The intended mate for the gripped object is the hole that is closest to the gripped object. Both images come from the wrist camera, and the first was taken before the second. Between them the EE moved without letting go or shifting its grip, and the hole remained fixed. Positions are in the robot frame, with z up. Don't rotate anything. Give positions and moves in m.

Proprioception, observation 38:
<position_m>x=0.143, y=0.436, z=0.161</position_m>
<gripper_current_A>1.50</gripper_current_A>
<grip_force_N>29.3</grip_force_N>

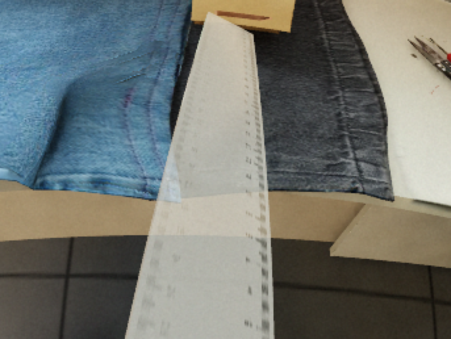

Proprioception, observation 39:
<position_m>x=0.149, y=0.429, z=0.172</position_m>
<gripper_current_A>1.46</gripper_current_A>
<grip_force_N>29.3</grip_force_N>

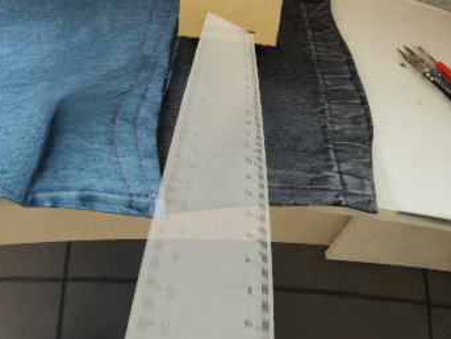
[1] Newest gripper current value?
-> 1.46 A
